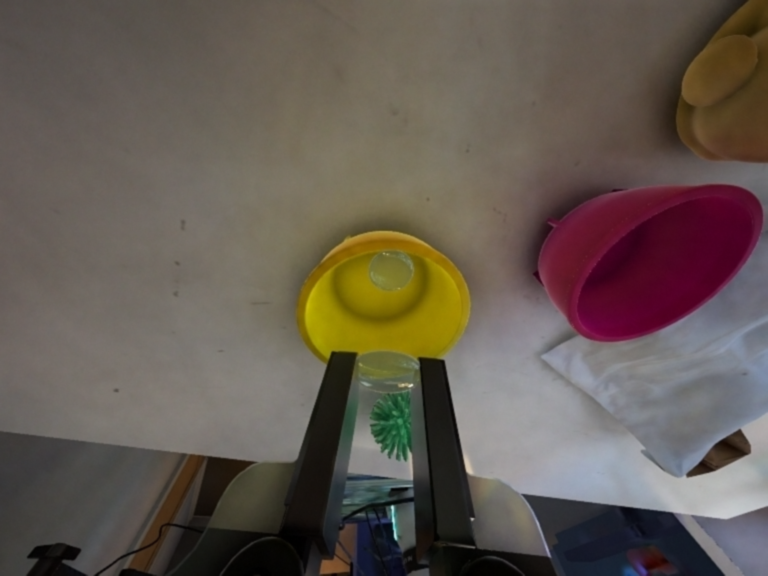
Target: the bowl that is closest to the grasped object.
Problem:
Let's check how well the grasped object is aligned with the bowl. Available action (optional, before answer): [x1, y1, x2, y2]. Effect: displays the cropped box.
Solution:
[200, 130, 530, 460]
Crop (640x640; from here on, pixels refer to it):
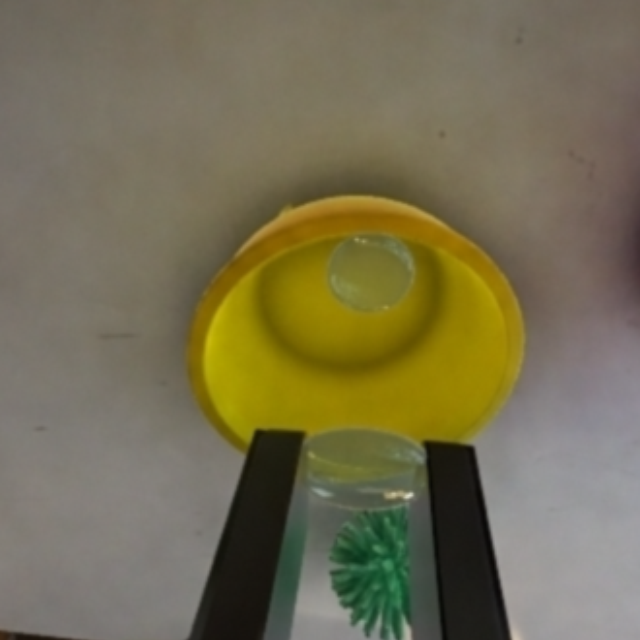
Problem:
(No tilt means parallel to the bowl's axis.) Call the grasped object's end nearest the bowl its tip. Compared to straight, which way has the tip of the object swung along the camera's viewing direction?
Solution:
Toward the camera
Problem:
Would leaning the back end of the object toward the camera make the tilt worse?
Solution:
No
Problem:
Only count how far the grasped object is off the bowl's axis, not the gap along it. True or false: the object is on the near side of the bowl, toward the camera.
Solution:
False
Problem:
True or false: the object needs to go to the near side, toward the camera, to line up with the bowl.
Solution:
True
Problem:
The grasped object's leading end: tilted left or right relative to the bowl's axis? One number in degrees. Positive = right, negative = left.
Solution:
10
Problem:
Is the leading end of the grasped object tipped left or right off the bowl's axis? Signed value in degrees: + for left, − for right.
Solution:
-10
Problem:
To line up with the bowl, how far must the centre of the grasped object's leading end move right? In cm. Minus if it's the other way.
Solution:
0.1
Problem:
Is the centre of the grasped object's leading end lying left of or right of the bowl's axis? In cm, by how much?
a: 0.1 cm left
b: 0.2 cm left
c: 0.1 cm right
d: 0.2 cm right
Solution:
a
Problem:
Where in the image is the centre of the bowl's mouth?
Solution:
(359, 374)
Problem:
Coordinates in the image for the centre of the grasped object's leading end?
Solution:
(363, 449)
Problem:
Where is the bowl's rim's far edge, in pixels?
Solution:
(370, 472)
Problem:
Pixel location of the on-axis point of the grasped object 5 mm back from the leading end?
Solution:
(361, 482)
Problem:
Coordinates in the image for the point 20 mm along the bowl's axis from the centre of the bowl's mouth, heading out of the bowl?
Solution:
(370, 466)
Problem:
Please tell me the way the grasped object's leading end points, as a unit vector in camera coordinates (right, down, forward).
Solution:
[0.07, -0.77, 0.63]
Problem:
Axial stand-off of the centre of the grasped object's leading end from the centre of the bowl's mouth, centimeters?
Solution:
1.5 cm
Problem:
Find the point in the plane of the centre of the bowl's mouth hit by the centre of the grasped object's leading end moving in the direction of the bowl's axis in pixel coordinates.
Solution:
(356, 383)
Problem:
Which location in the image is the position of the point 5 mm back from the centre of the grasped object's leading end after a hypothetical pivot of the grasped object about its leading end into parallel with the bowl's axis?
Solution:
(367, 476)
